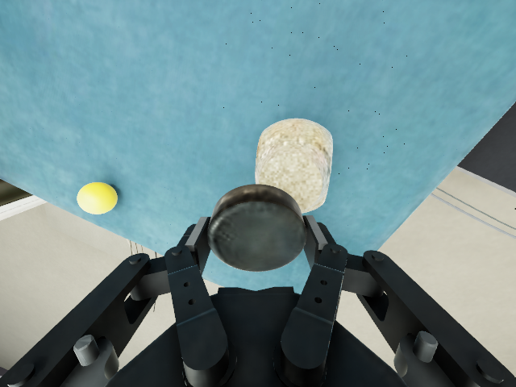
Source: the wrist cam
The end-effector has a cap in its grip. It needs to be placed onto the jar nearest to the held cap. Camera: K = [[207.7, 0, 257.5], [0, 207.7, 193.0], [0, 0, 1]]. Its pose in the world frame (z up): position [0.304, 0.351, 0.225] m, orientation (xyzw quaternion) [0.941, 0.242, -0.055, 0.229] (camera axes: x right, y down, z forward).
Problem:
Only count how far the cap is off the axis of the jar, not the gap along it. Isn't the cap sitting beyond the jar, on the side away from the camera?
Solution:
Yes
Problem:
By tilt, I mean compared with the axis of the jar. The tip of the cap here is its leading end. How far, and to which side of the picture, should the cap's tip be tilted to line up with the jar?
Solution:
14° to the right
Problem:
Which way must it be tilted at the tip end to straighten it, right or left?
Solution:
right
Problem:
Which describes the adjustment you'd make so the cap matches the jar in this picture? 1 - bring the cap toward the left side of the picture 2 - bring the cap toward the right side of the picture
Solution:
2
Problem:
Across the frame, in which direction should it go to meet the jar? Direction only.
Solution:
right
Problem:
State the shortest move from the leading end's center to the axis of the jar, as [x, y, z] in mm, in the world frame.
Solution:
[11.0, 22.1, 0.0]
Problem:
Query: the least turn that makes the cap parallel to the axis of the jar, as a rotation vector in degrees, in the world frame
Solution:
[-2, -15, 0]
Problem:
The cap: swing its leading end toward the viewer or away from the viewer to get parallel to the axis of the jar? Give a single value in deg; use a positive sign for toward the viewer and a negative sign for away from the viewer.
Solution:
-6
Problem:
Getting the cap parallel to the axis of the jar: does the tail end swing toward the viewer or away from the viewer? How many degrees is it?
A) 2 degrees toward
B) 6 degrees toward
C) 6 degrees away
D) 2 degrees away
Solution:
B
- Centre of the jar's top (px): (289, 184)
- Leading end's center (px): (256, 222)
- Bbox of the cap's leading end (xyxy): [212, 183, 301, 252]
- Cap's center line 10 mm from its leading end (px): (256, 231)
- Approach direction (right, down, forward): [0.21, -0.41, 0.89]
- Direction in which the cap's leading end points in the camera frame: [0.00, -0.55, 0.84]
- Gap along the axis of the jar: 41.1 mm
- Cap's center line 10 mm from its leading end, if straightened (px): (253, 229)
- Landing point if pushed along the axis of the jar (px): (266, 198)
